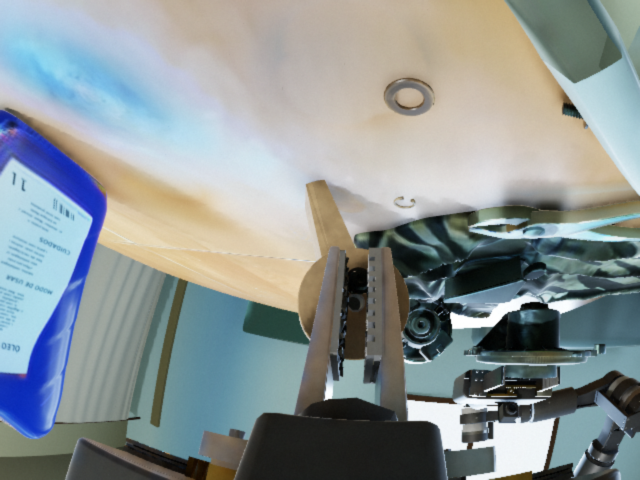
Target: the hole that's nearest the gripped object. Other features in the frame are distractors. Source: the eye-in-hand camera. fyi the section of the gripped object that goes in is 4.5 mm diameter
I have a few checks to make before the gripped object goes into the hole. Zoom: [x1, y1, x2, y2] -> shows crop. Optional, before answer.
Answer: [310, 230, 410, 330]
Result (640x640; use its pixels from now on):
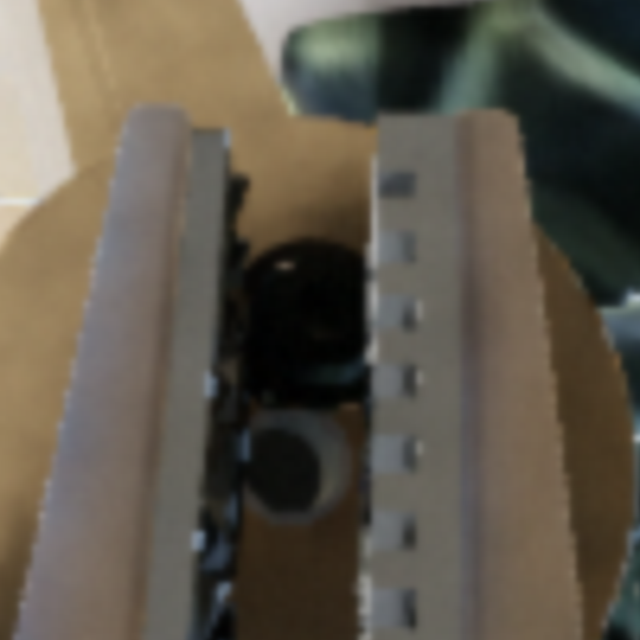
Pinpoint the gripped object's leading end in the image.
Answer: (277,376)
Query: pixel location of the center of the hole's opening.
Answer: (291,463)
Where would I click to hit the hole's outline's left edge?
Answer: (241,464)
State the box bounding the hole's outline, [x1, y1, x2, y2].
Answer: [241, 414, 340, 513]
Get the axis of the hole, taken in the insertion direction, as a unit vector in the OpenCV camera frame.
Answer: [-0.05, 0.32, 0.95]
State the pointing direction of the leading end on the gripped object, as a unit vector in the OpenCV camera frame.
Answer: [-0.14, 0.46, 0.87]
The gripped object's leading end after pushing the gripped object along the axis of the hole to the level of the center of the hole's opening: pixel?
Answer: (237,419)
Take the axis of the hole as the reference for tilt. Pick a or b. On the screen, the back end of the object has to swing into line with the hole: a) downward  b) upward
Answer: a
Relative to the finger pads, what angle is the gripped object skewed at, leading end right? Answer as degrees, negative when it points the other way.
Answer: -14
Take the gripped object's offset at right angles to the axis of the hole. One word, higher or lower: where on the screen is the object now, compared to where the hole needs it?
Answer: higher
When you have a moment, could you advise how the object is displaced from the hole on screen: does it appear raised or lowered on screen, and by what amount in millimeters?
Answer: Raised, 3 mm
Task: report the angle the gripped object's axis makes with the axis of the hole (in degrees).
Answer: 10
